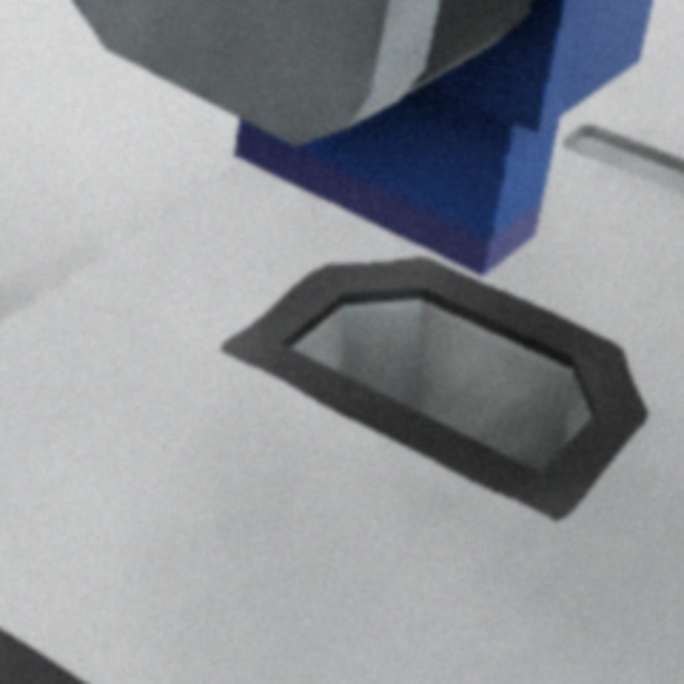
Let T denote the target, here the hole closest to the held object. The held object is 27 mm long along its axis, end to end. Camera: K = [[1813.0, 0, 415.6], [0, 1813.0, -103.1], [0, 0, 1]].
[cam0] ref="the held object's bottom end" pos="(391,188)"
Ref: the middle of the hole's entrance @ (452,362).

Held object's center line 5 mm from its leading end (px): (405,111)
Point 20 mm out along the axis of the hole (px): (471,74)
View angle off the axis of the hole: 51 degrees
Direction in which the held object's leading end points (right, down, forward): [-0.16, 0.92, 0.35]
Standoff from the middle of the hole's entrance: 13.0 mm
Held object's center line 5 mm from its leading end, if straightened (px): (395,113)
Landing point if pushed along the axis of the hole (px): (383,372)
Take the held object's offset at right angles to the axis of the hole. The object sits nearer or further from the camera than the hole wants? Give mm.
Nearer, 1.3 mm.
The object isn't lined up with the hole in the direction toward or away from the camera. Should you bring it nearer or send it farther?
Farther
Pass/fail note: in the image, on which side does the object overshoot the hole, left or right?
Left
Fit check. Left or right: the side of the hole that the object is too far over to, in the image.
Left
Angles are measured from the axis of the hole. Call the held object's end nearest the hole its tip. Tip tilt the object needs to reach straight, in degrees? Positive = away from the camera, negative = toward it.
+4°
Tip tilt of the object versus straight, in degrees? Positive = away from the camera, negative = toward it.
-4°
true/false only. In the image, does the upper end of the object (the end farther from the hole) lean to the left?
false
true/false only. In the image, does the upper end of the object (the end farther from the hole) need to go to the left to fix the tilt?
true
